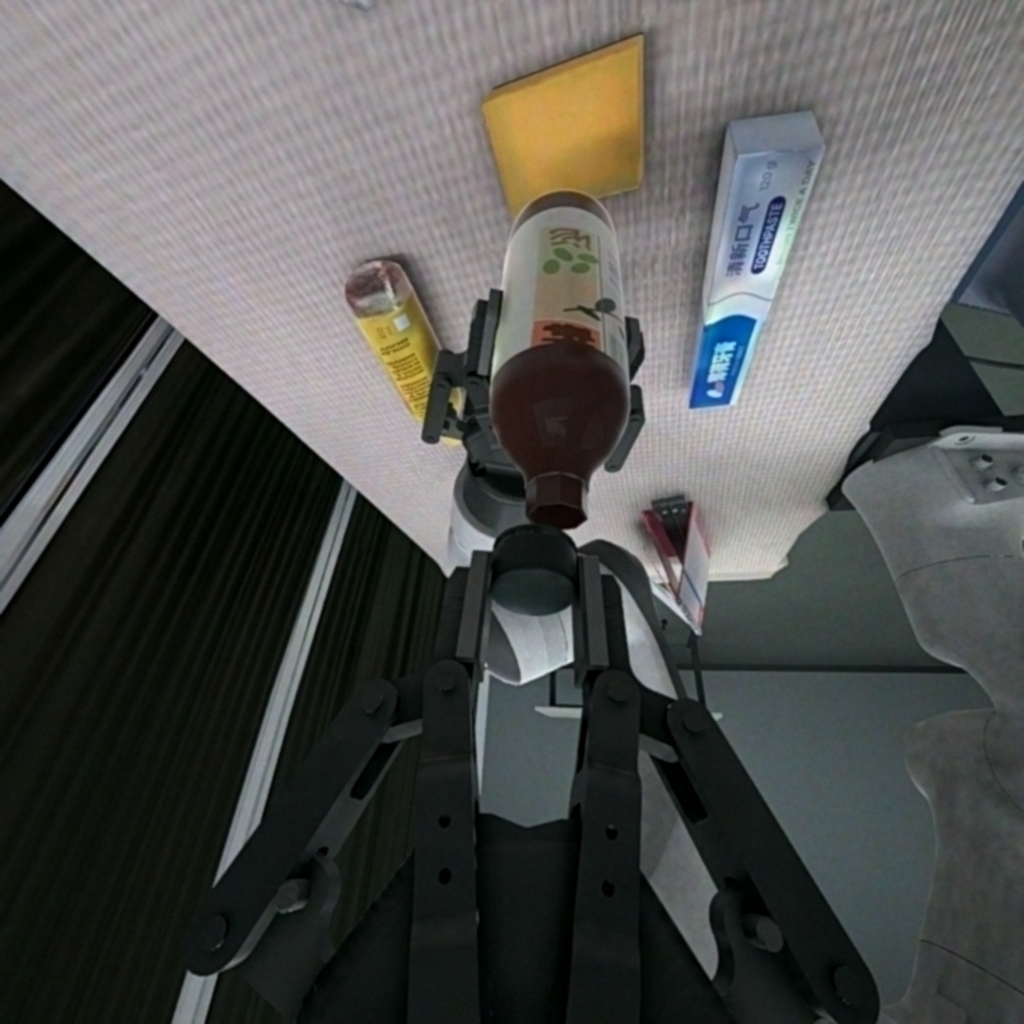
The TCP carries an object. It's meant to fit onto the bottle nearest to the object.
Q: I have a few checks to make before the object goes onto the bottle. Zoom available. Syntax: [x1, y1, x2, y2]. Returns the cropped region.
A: [430, 450, 600, 620]
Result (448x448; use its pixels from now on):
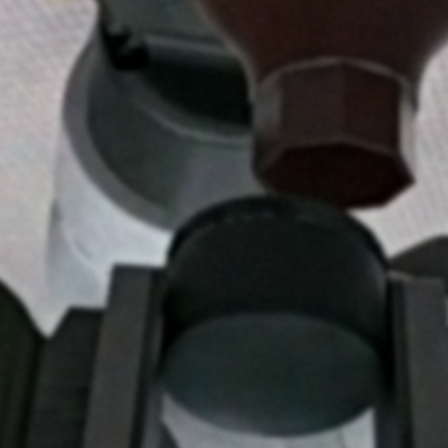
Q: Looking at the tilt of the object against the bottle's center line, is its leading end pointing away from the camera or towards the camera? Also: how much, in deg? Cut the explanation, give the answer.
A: away, 15°
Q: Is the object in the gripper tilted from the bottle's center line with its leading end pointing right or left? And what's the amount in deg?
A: 0°
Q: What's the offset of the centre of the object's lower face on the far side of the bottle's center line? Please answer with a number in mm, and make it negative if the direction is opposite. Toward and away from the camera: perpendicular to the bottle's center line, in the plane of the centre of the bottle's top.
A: -6.0
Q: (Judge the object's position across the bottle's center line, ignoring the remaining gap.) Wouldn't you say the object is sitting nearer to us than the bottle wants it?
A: Yes
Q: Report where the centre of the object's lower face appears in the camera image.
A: [275, 268]
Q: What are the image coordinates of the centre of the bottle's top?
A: [333, 178]
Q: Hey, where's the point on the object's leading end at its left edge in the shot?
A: [165, 266]
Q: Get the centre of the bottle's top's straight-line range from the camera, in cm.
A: 16.5 cm
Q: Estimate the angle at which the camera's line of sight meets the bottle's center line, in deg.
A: 61°
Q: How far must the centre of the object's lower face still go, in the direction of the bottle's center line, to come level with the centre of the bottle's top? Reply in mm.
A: 17.2 mm
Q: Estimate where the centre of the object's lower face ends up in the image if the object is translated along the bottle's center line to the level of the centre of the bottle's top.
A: [279, 156]
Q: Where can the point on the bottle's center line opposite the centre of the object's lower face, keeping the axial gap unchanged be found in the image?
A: [333, 288]
